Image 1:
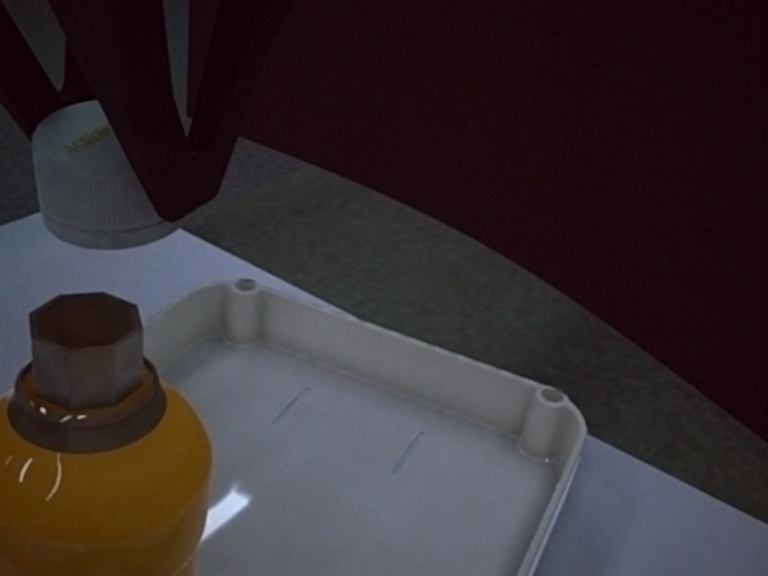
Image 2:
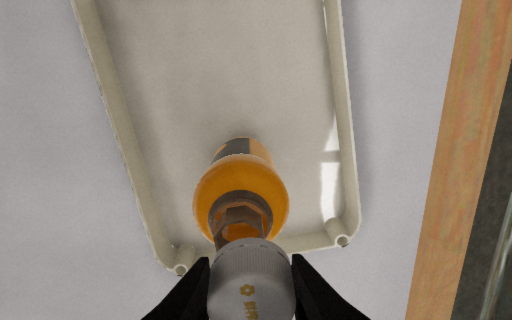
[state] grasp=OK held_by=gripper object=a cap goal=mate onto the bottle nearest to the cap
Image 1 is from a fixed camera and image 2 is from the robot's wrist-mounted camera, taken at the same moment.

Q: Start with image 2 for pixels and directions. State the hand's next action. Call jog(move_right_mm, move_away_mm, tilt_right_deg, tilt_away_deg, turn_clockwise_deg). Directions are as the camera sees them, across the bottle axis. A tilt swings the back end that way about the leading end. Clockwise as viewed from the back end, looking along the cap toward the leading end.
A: jog(-4.9, 5.6, 0, -7, 0)
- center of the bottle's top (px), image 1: (86, 320)
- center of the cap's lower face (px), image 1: (118, 210)
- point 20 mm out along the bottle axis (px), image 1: (83, 243)
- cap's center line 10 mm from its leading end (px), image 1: (113, 169)
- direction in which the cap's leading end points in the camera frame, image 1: [-0.06, 0.80, 0.59]
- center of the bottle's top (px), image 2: (239, 243)
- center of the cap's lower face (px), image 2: (250, 269)
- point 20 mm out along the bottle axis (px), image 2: (238, 268)
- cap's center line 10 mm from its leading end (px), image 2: (251, 289)
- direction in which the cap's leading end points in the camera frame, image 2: [-0.03, -0.39, 0.92]
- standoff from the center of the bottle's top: 28.1 mm
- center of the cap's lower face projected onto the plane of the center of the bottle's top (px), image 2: (250, 232)
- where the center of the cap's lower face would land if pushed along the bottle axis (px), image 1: (120, 320)

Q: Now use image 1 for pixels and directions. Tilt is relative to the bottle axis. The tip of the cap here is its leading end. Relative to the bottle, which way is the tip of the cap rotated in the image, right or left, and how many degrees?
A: Right, 5 degrees

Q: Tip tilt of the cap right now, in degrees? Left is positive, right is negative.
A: -5°
